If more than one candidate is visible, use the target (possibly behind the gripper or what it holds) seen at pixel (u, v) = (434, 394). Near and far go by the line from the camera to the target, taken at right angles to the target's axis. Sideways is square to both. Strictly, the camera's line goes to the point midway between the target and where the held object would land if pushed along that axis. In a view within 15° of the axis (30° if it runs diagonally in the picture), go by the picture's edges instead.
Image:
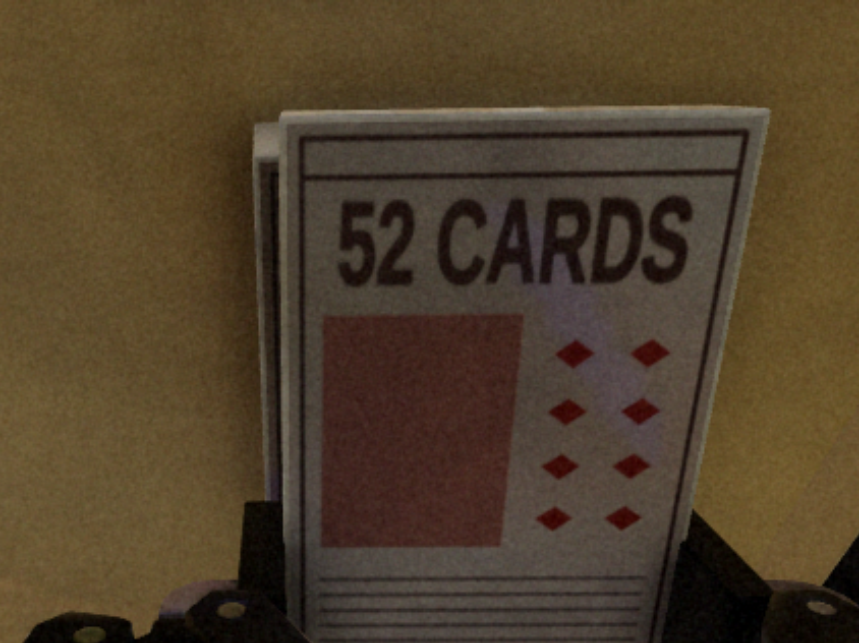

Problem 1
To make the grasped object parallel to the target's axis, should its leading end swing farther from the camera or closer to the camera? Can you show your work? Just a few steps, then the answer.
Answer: Leading end at (473, 393)
10 mm back along its center line: (484, 413)
If it were straight, that would be at (484, 426)
The difference has a component of 11.3 px closer to the camera
At about 5.01 px/mm, that's 11.3 / 5.01 = 2.3 mm
Its tail end leans asin(2.3 / 10) = 13° that way, so its leading end points farther from the camera
Final answer: closer

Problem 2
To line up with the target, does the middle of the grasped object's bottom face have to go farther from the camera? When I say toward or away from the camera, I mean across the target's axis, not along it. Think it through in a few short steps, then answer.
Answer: Leading end at (473, 393), target at (434, 394)
Gap along the axis ≈ 12.8 mm
Pushed straight on, it lands at (460, 356)
Its miss has a component of 28.9 px closer to the camera
Scale that way ≈ 4.56 px/mm
Offset = 28.9 / 4.56 = 6.3 mm
Final answer: yes

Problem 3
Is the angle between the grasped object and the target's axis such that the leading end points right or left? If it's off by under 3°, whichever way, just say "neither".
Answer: left

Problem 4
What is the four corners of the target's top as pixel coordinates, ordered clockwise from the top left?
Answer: (249, 153), (668, 143), (567, 567), (267, 574)

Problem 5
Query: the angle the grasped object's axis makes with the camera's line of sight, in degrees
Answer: 22

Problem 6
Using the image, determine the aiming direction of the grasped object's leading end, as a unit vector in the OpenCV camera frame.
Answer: [0.01, -0.41, 0.91]

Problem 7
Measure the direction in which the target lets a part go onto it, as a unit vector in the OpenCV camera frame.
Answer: [-0.01, -0.62, 0.79]
